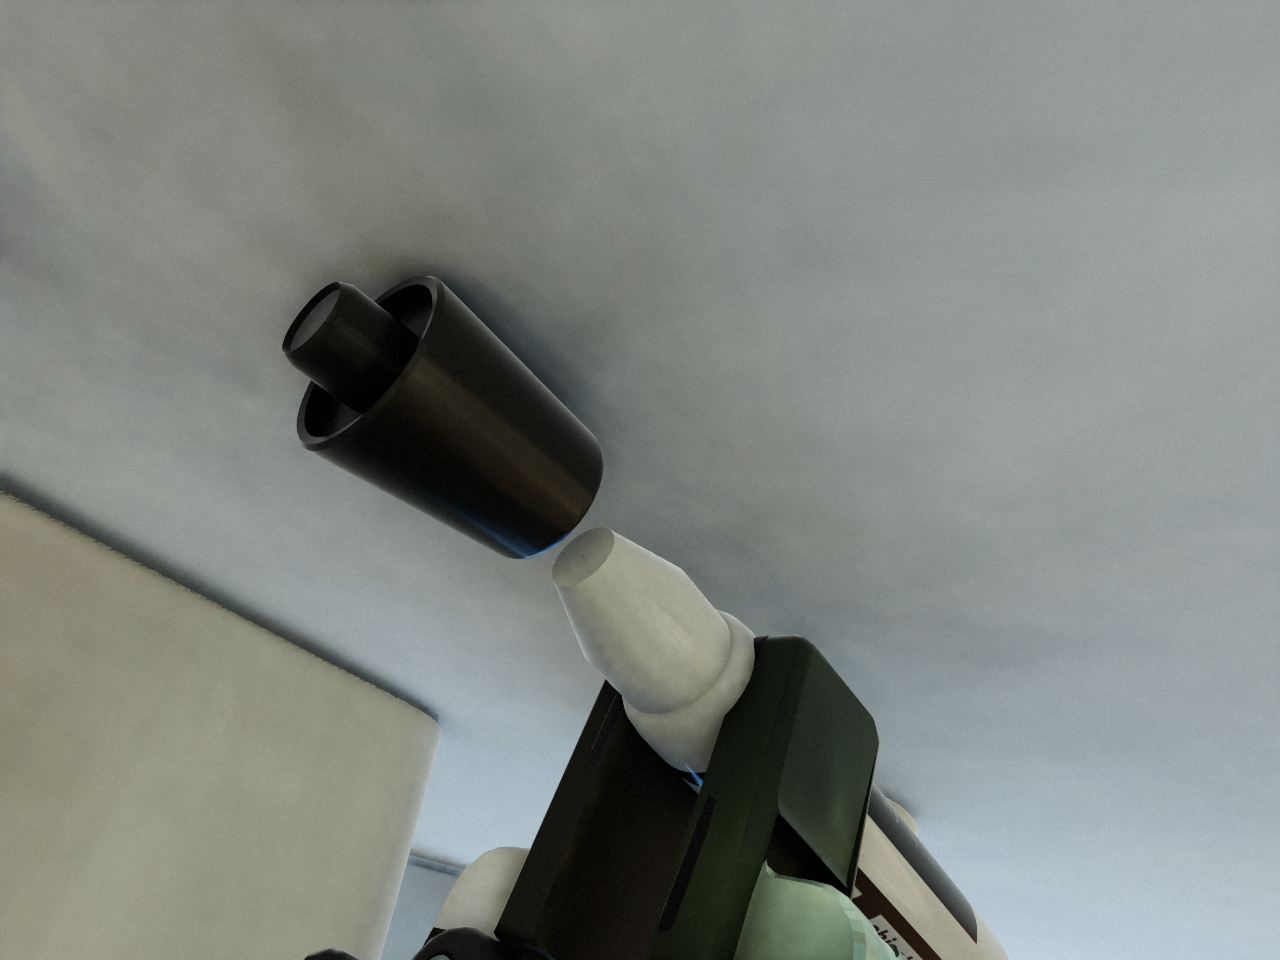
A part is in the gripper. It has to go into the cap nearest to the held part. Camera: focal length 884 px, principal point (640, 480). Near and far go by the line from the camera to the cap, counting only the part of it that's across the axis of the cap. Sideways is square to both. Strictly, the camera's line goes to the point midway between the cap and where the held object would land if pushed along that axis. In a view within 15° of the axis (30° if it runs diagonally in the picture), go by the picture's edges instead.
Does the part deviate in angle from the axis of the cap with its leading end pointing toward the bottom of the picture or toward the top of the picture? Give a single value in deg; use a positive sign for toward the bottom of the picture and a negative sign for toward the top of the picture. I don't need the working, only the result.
-11

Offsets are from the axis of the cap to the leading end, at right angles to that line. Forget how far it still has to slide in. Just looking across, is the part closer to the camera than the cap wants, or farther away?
closer

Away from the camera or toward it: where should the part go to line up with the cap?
Away from it

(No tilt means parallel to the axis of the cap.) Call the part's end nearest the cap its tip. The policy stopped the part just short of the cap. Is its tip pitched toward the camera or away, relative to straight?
Its tip is pitched away from the camera.

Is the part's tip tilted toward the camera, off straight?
No.

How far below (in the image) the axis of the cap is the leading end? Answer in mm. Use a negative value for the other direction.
3.0

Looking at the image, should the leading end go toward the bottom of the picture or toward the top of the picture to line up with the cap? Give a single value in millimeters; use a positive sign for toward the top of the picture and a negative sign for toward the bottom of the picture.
3.0

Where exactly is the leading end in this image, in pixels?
(582, 556)

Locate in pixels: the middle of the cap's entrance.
(547, 494)

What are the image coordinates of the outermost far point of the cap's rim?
(517, 473)

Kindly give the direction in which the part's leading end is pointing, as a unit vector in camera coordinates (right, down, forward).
[-0.54, -0.68, -0.49]

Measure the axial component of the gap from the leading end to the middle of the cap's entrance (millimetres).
6.1 mm

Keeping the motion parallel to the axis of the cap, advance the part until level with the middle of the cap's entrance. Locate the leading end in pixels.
(543, 527)

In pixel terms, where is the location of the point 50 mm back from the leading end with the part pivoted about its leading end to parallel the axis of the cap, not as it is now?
(815, 722)

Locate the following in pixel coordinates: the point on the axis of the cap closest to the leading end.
(585, 523)

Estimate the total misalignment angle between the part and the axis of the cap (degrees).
12°
